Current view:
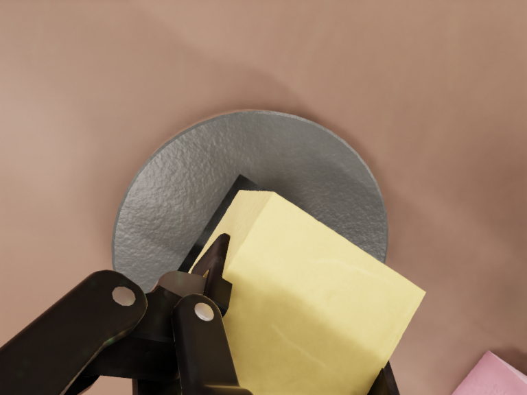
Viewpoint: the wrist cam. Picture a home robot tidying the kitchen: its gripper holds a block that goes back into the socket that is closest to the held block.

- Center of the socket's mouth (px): (258, 253)
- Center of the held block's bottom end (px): (261, 281)
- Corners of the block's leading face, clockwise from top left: (239, 189), (347, 258), (283, 369), (166, 307)
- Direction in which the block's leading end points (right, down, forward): [-0.24, -0.02, 0.97]
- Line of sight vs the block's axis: 19°
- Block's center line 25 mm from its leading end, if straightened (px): (272, 310)
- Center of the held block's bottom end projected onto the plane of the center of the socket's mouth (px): (252, 254)

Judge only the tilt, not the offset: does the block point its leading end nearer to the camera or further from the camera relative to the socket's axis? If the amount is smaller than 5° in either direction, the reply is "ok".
Further

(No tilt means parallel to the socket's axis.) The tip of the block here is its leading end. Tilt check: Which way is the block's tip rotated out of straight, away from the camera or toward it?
The tip is rotated 10° away from the camera.

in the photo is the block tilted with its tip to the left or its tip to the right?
left

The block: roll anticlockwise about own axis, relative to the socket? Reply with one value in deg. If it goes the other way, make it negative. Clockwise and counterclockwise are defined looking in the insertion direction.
-1

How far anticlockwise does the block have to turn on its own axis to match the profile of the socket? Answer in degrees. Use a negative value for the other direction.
1

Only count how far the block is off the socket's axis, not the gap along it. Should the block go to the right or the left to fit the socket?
It should go to the right.

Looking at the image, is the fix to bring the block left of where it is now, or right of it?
The fix is to bring it right.
